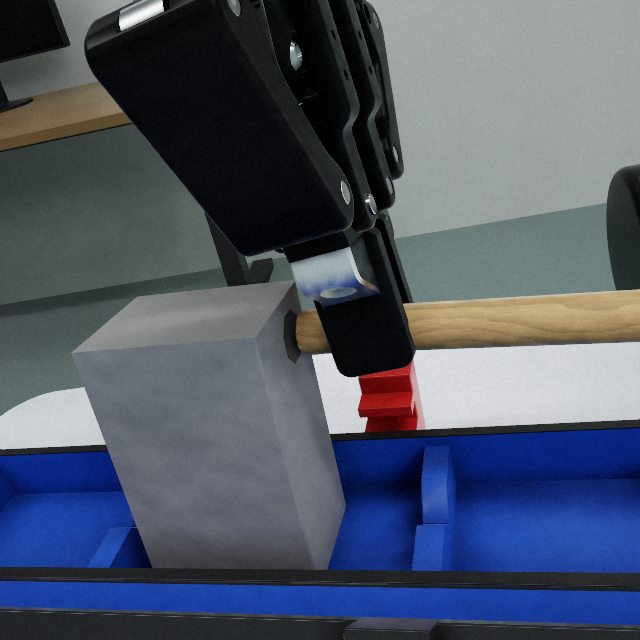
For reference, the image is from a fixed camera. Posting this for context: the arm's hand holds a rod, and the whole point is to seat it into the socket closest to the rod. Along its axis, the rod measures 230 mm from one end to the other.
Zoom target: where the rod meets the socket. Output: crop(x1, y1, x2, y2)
crop(230, 280, 340, 390)
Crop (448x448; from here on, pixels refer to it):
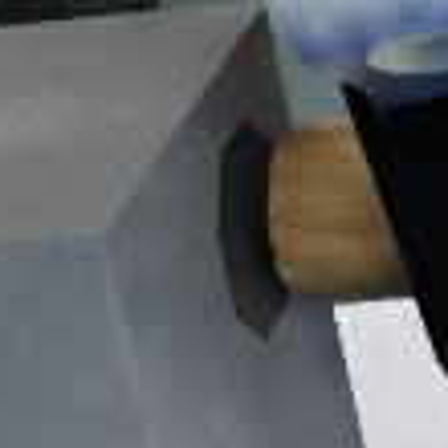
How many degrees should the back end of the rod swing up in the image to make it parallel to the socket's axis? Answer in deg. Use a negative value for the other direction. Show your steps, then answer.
Leading end at (293, 212)
10 mm back along its center line: (426, 206)
If it were straight, that would be at (428, 201)
The difference has a component of 4.7 px down in the image
At about 14.28 px/mm, that's 4.7 / 14.28 = 0.3 mm
Its back end leans asin(0.3 / 10) = 2° that way, so its leading end points up in the image
Answer: 2
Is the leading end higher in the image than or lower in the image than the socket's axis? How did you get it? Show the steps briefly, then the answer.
Leading end at (293, 212), socket at (255, 229)
Gap along the axis ≈ 1.2 mm
Pushed straight in, it lands at (277, 214)
Its miss has a component of 13.9 px up in the image
Scale that way ≈ 14.21 px/mm
Offset = 13.9 / 14.21 = 1.0 mm
Answer: higher
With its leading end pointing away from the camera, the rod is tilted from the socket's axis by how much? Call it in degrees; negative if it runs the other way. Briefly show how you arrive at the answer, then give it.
Leading end at (293, 212)
10 mm back along its center line: (426, 206)
If it were straight, that would be at (428, 201)
The difference has a component of 1.8 px closer to the camera
At about 3.85 px/mm, that's 1.8 / 3.85 = 0.5 mm
Its back end leans asin(0.5 / 10) = 3° that way, so its leading end points farther from the camera
Answer: 3
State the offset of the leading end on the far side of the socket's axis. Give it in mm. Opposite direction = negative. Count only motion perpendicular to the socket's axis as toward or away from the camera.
5.0
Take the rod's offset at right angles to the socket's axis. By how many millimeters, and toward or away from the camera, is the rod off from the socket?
5.0 mm away from the camera.
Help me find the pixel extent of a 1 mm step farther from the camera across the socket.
4.7
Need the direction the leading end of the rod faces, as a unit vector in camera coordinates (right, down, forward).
[-0.94, 0.05, 0.33]
